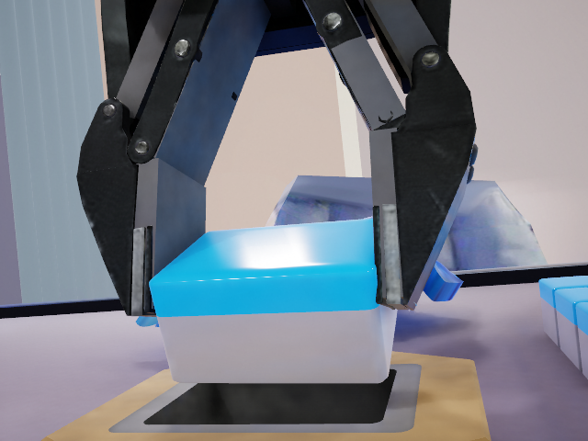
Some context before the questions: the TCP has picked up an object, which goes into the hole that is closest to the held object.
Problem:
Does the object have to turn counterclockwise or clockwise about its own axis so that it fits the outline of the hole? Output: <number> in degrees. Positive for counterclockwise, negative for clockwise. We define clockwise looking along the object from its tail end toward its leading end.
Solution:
1
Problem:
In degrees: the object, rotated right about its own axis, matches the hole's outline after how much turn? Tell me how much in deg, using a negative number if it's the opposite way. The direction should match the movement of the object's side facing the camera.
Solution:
1
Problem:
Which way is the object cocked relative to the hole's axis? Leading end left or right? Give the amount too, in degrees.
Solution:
right, 4°
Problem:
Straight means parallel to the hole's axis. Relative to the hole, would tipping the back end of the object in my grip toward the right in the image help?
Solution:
Yes
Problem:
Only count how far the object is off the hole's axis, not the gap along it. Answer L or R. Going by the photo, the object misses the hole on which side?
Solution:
R
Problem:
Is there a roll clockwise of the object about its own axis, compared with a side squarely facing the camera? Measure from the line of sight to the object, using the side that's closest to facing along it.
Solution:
yes
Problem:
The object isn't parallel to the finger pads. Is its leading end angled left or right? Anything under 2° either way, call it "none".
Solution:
none
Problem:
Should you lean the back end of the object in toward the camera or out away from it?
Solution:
away
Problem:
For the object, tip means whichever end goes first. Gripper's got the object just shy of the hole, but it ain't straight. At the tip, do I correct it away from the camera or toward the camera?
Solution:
Toward
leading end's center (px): (292, 344)
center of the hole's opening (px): (279, 394)
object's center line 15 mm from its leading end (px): (282, 290)
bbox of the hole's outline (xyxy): [138, 368, 397, 424]
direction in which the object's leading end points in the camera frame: [0.15, 0.95, 0.27]
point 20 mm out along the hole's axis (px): (271, 314)
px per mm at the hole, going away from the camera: 1.2
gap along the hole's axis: 12 mm
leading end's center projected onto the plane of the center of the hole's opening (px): (296, 391)
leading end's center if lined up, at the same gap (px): (275, 347)
